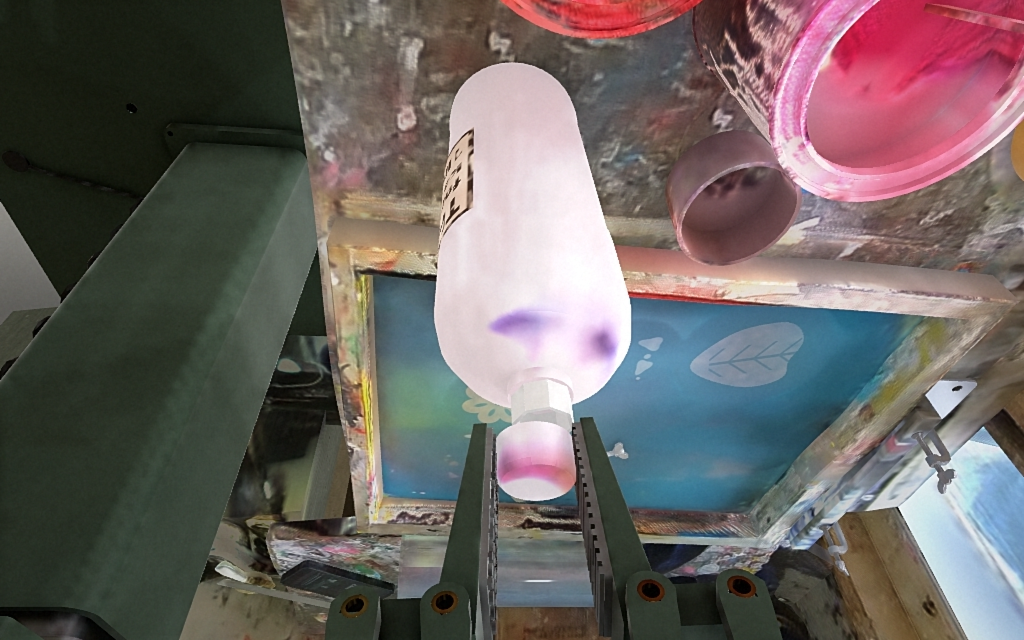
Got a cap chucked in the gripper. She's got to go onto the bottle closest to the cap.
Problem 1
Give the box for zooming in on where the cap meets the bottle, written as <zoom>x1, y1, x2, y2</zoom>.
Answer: <zoom>460, 380, 600, 520</zoom>
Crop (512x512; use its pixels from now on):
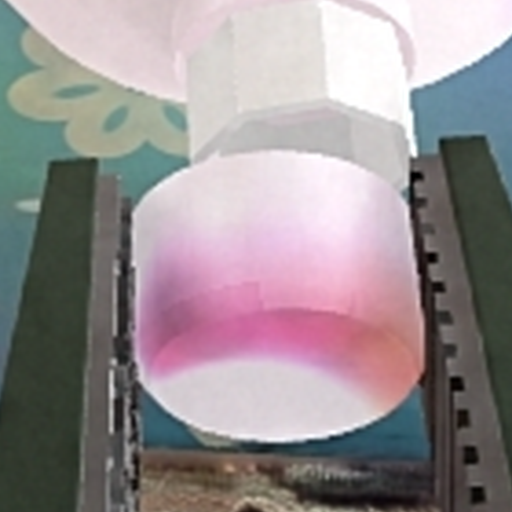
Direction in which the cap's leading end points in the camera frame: [-0.03, -0.69, 0.72]
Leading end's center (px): (271, 231)
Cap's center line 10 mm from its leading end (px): (277, 322)
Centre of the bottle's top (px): (304, 168)

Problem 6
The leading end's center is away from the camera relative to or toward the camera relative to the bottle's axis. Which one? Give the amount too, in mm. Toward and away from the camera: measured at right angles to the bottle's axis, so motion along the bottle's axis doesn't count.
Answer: 4.8 mm away

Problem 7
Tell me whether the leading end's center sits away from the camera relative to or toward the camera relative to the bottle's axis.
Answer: Away
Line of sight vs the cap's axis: 56°

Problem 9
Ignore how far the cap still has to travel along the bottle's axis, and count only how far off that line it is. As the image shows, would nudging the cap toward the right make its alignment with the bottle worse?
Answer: No

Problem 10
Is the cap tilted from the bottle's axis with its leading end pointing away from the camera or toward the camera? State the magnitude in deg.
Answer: 0°
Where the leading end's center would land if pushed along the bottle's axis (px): (269, 199)
